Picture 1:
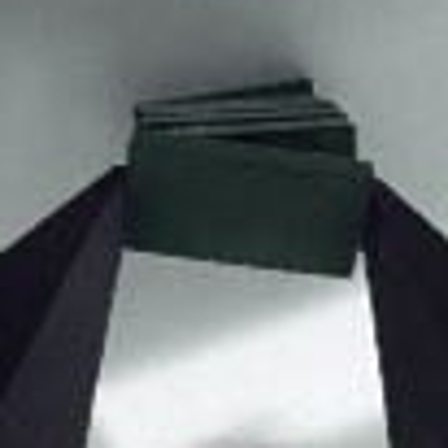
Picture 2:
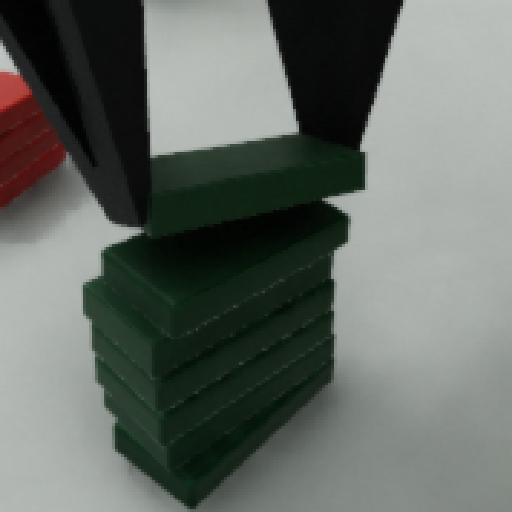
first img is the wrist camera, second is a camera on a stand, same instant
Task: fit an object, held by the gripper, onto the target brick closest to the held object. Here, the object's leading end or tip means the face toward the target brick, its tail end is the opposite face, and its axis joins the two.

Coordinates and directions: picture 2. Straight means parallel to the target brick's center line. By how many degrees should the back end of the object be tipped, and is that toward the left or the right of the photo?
3°, toward the right.
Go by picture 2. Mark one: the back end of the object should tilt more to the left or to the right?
right
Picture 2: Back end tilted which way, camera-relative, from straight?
Away from the camera.
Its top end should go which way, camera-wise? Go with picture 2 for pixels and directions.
Toward the camera.
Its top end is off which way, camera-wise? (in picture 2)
Away from the camera.
